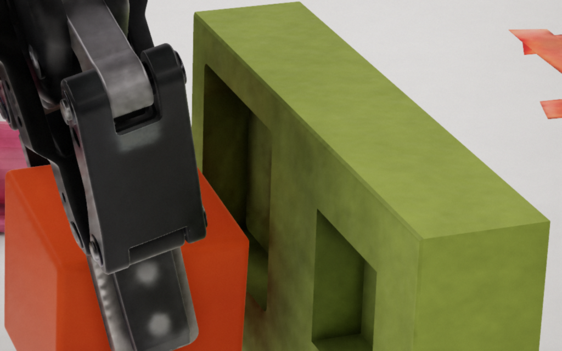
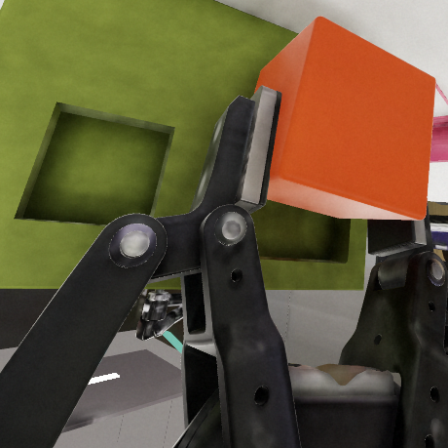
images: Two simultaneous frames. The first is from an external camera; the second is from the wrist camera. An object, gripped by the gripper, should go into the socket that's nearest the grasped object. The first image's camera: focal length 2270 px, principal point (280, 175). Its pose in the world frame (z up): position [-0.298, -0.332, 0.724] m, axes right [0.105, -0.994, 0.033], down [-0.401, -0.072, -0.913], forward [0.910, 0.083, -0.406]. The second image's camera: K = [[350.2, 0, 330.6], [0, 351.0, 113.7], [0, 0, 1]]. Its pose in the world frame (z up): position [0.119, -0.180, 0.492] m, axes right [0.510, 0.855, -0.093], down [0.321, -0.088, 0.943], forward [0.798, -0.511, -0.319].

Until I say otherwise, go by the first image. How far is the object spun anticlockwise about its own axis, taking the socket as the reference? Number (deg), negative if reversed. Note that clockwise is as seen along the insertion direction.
-6.2

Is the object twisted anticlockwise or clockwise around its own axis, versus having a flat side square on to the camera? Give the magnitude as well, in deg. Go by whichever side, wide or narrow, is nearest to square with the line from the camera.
34.3 degrees clockwise

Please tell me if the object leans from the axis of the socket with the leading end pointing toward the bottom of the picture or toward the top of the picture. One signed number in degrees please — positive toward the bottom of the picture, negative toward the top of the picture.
-0.7

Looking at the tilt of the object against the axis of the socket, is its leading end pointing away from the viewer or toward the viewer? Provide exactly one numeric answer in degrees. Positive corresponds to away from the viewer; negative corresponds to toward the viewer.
0.4
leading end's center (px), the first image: (212, 271)
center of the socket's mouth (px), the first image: (234, 185)
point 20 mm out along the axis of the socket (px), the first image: (162, 194)
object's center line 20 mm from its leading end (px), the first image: (140, 282)
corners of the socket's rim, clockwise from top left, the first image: (204, 61), (272, 132), (266, 314), (201, 233)
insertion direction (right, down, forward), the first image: [0.93, -0.12, 0.34]
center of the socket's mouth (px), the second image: (303, 197)
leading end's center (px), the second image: (300, 144)
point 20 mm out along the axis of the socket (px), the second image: (327, 195)
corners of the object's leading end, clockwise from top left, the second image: (260, 68), (357, 110), (339, 218), (224, 189)
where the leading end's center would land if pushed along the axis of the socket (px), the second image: (290, 147)
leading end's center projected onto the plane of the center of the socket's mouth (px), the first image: (244, 267)
